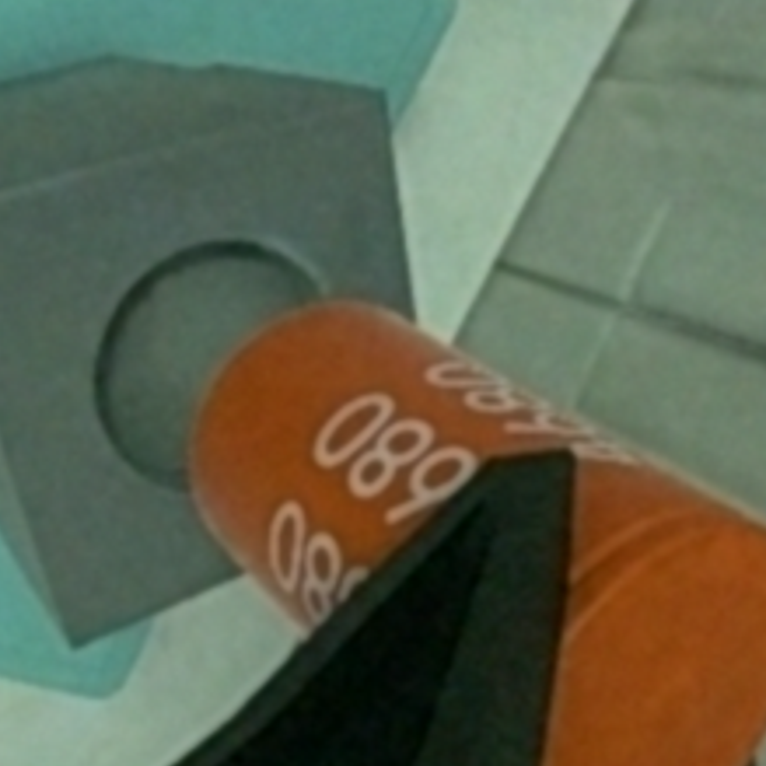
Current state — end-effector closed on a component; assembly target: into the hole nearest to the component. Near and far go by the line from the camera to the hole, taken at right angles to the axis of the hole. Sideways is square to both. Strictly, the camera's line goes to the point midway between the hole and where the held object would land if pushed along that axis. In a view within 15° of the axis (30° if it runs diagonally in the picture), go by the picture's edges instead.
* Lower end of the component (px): (323, 439)
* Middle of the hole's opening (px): (221, 371)
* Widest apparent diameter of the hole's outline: 263 px
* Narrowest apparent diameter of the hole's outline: 228 px
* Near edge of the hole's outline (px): (121, 300)
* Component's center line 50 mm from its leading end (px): (508, 590)
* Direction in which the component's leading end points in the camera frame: [-0.60, -0.25, 0.76]
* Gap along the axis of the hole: 43.2 mm
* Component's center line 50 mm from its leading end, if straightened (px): (524, 570)
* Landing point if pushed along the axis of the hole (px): (211, 362)
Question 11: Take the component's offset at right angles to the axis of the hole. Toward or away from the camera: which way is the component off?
Toward the camera
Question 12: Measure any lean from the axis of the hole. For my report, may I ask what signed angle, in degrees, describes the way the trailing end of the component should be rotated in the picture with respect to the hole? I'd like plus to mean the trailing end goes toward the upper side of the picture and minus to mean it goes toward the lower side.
+4°
